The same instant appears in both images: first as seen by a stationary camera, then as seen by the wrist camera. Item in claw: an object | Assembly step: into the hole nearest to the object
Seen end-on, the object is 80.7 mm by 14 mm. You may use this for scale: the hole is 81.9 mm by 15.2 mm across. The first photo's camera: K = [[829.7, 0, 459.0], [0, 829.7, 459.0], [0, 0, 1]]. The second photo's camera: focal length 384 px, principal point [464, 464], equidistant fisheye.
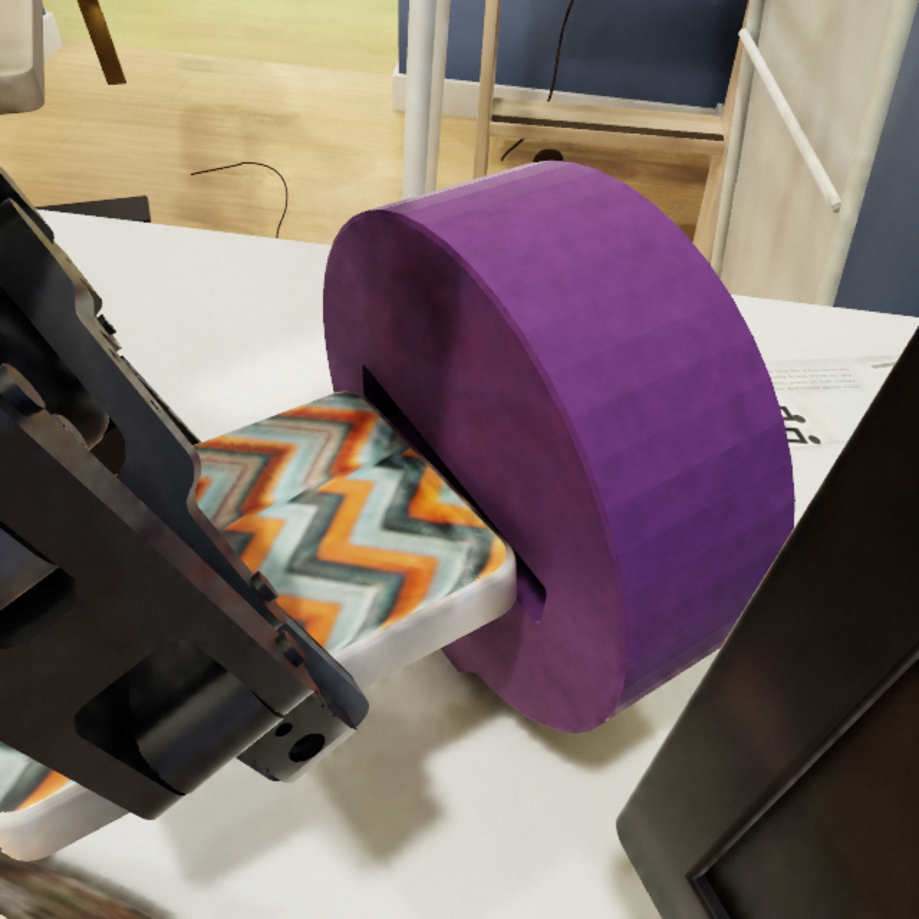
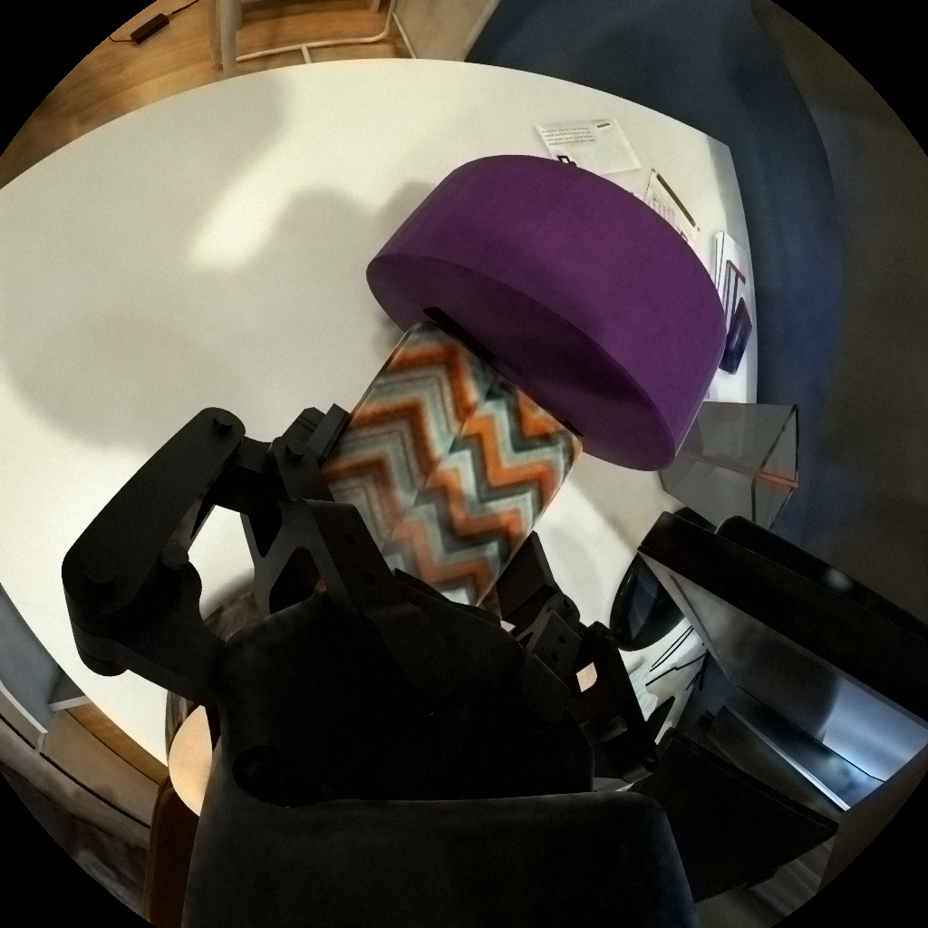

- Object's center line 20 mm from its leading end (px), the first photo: [357, 514]
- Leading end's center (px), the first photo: [432, 481]
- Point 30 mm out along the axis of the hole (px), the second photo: [467, 444]
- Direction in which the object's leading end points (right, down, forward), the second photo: [0.56, -0.83, 0.00]
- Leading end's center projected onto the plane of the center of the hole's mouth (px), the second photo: [511, 376]
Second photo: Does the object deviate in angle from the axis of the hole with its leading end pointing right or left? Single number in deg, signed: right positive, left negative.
0.8
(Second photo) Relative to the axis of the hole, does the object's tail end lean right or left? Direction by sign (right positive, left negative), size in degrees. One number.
-0.8
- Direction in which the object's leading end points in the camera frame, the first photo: [0.85, -0.37, 0.38]
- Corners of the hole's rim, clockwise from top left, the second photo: [420, 310], [436, 305], [585, 437], [562, 429]
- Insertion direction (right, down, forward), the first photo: [0.84, -0.37, 0.39]
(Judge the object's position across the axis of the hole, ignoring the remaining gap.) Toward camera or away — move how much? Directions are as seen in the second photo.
1.8 mm away from the camera.
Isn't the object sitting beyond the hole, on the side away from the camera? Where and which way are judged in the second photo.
No
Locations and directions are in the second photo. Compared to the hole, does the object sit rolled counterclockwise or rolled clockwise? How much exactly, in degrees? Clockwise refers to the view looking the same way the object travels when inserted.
11.2° counterclockwise
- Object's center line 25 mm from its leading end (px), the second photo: [470, 437]
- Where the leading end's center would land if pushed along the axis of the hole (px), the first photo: [441, 477]
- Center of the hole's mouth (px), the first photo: [443, 484]
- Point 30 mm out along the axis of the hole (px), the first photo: [331, 534]
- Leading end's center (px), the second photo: [508, 381]
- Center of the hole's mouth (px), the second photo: [511, 377]
